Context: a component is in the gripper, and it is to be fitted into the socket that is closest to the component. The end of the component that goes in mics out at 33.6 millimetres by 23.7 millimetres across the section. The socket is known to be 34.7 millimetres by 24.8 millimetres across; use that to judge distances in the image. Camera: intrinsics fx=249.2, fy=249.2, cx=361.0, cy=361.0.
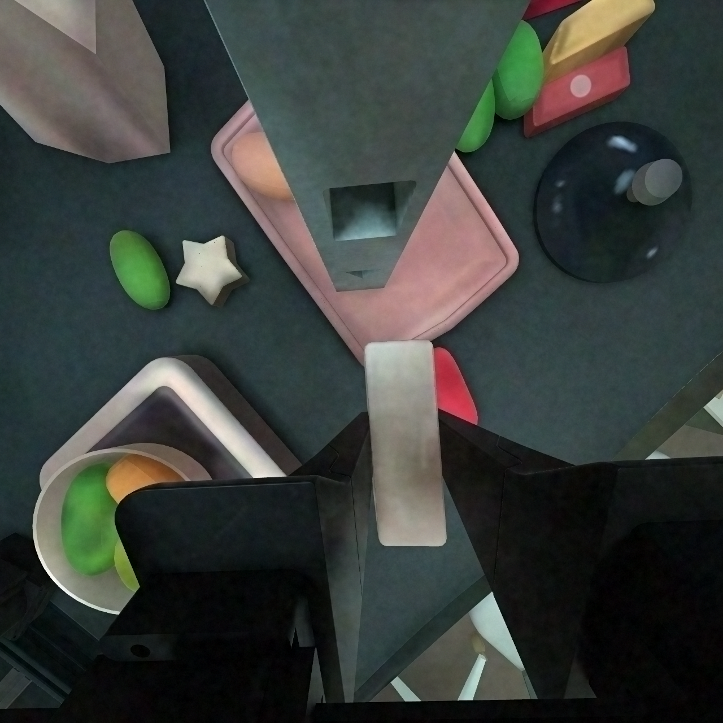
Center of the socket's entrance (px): (367, 217)
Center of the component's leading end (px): (392, 341)
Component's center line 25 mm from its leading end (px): (396, 404)
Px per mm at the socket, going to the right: 3.1
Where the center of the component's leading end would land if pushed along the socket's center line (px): (384, 234)
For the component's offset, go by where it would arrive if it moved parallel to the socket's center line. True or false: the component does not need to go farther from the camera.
True
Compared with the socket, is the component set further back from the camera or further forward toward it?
Further back
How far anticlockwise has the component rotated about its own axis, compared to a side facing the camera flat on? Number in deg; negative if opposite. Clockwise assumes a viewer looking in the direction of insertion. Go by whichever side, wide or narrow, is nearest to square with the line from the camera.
-7.2
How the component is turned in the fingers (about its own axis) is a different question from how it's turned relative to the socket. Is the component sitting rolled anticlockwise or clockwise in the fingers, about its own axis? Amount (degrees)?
1.7 deg clockwise
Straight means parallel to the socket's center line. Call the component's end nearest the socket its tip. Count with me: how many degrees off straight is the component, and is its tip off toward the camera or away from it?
3.4 degrees, away from the camera.
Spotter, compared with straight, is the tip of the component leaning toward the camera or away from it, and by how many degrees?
Away from the camera, 3.4°
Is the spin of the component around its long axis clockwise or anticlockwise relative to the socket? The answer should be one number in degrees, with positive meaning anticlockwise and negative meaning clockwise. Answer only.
0.6
